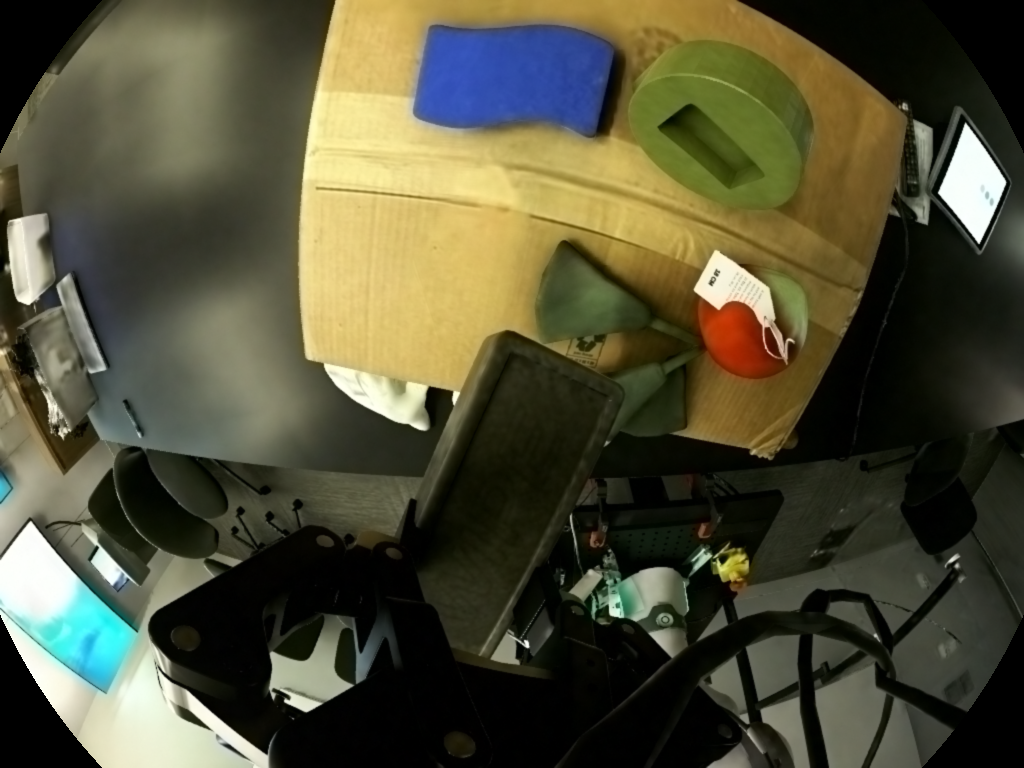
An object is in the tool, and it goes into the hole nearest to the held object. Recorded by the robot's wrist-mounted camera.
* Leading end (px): [557, 357]
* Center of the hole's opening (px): [712, 149]
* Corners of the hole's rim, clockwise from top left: [655, 127], [690, 101], [769, 176], [727, 190]
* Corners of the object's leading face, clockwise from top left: [491, 331], [506, 326], [630, 386], [594, 380]
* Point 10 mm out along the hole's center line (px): [705, 162]
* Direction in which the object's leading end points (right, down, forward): [0.40, -0.92, 0.02]
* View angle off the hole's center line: 50°
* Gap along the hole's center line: 127.9 mm
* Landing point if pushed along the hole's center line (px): [695, 112]
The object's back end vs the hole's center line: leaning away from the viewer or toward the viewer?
Toward
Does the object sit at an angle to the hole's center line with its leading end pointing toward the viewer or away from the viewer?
Away
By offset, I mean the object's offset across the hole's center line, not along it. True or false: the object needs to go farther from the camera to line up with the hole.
True
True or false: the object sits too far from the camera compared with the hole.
False
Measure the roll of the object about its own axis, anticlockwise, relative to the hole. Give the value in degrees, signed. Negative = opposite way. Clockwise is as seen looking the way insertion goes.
0
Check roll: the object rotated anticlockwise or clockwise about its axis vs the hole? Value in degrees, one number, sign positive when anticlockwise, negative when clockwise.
0
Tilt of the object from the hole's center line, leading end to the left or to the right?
Left
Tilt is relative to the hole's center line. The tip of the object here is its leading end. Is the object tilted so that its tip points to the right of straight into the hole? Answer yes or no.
no
